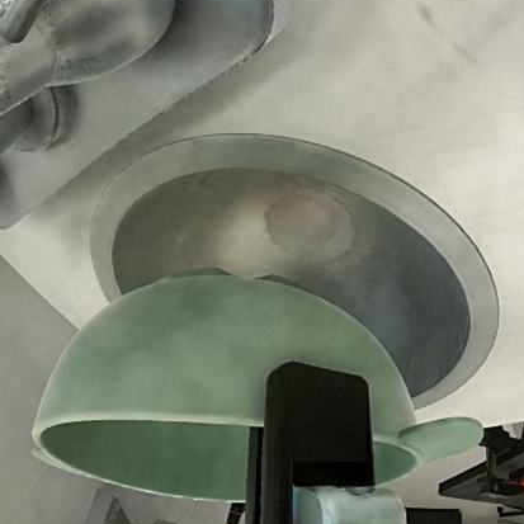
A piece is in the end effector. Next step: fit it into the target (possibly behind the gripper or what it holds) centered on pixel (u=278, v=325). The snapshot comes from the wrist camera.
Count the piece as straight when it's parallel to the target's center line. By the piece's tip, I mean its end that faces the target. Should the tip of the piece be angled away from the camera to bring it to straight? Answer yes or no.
yes
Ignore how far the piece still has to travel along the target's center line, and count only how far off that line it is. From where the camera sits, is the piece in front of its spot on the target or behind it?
in front
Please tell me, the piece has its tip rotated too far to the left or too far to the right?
Too far to the left.
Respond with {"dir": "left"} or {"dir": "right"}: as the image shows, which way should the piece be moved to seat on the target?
{"dir": "right"}
